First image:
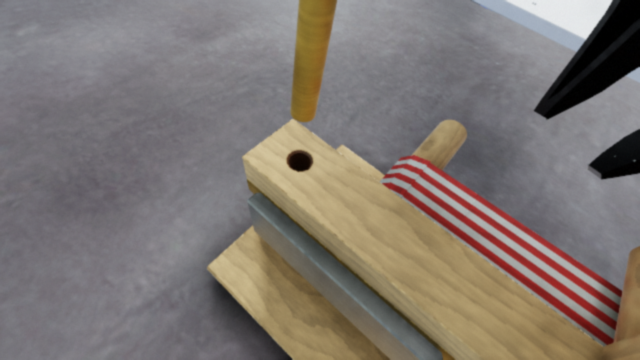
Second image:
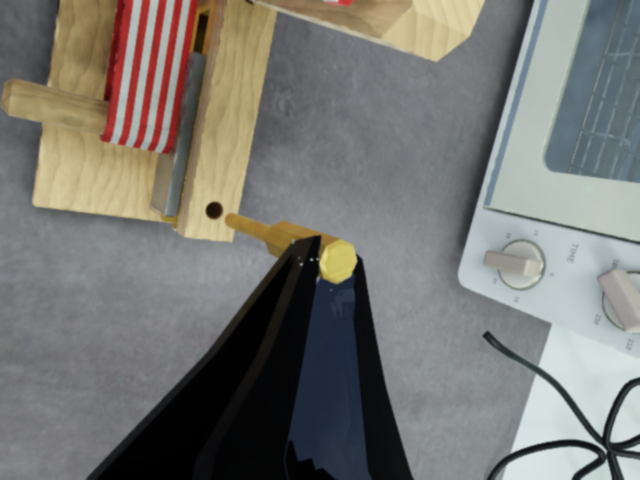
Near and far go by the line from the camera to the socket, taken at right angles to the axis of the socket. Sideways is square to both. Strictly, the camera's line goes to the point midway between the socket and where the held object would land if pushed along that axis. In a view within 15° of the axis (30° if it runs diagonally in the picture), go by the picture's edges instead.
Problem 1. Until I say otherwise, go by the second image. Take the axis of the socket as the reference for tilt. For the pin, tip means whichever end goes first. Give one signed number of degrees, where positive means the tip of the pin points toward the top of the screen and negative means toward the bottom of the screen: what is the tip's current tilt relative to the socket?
-3.1
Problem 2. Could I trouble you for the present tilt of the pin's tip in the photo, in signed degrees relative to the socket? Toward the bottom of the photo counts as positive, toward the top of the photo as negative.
+3.1°
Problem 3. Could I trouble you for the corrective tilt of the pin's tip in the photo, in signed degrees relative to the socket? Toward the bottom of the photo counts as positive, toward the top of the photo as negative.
-3.1°
